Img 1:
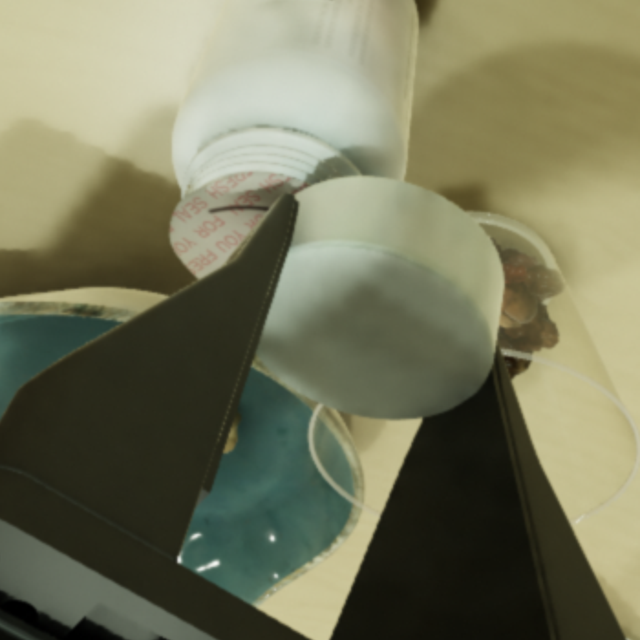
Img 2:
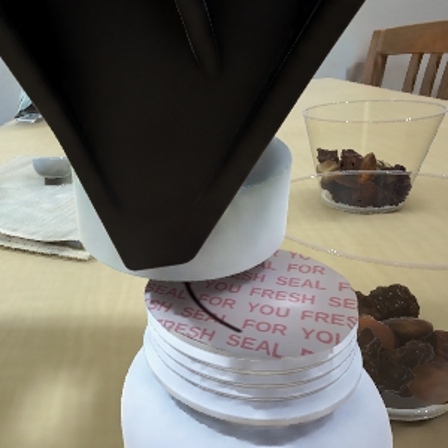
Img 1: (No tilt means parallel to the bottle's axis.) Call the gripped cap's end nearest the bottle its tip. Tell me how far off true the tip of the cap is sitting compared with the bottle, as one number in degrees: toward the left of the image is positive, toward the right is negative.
-7°
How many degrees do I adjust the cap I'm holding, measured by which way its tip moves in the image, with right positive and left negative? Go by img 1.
-7°
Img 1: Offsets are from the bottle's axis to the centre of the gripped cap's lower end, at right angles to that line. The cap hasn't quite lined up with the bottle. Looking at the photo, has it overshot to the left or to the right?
It has overshot to the right.
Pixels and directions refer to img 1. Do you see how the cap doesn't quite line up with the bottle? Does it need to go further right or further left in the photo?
It needs to go further left.
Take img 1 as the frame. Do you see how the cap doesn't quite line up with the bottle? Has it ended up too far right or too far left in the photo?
It's ended up too far right.
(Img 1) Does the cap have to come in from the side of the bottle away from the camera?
No
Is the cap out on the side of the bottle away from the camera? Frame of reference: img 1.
No
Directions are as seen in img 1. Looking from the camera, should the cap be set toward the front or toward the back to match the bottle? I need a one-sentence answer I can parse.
It should be set toward the back.
